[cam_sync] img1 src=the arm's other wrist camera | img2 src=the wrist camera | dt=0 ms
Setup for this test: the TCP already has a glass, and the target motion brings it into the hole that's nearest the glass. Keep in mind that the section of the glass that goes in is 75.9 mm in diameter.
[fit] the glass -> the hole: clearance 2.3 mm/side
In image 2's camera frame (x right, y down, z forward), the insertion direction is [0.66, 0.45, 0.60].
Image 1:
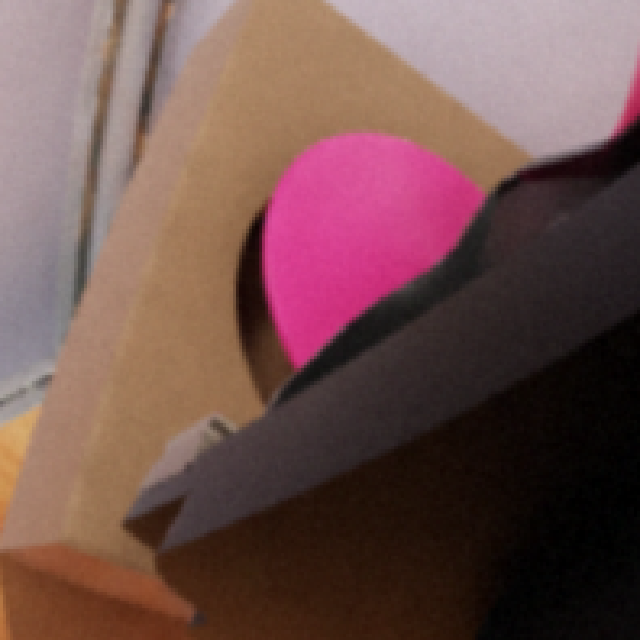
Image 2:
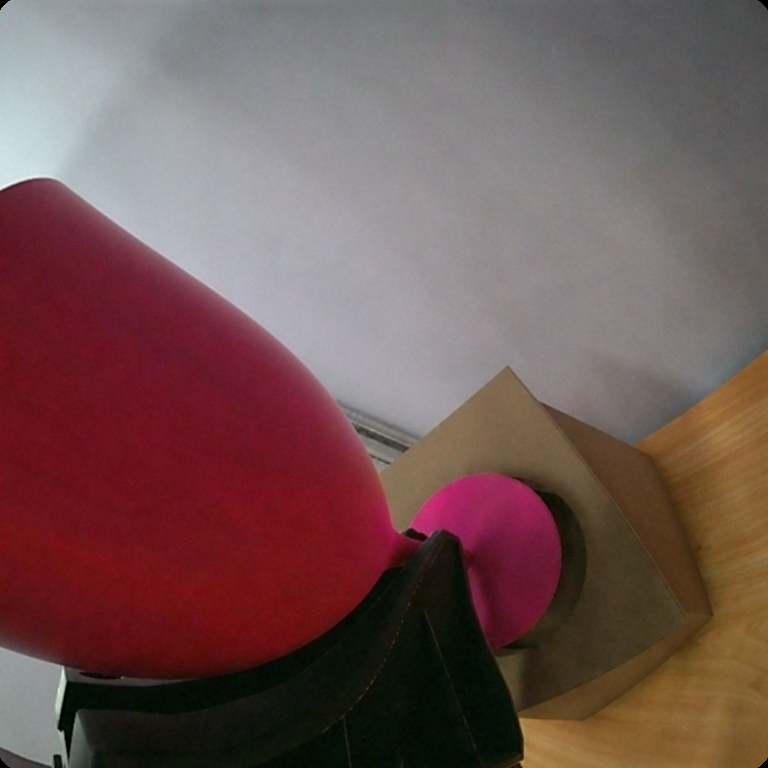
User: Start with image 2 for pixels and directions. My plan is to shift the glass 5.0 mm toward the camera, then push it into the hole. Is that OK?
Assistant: Yes. It's already straight, so go ahead.
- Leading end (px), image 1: [423, 297]
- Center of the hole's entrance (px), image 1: [403, 335]
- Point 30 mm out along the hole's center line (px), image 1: [506, 282]
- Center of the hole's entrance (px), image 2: [494, 565]
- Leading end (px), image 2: [473, 561]
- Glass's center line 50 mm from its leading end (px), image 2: [391, 549]
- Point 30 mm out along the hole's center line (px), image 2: [458, 560]
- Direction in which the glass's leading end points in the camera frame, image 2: [0.68, 0.43, 0.59]
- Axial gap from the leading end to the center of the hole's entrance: 10.4 mm
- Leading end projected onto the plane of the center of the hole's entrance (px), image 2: [484, 563]
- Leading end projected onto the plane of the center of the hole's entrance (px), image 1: [391, 315]

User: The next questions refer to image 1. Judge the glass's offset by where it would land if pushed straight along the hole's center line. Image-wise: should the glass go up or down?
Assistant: Down

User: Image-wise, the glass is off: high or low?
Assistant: High
